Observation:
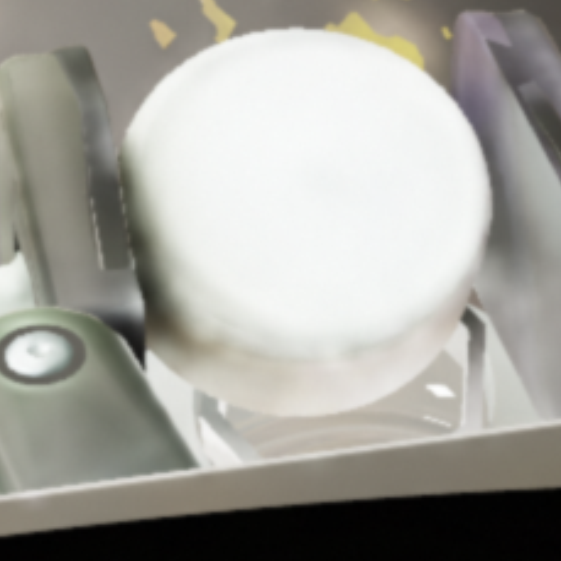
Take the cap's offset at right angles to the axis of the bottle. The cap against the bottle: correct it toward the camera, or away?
toward the camera
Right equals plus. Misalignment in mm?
-4.1 mm
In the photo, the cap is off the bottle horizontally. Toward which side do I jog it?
The right side
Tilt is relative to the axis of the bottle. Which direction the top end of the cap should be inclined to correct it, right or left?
It should be inclined to the left.
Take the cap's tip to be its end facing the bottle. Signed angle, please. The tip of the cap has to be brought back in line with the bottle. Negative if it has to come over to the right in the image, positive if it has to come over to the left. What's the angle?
-5.3°
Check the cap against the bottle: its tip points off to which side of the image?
Left
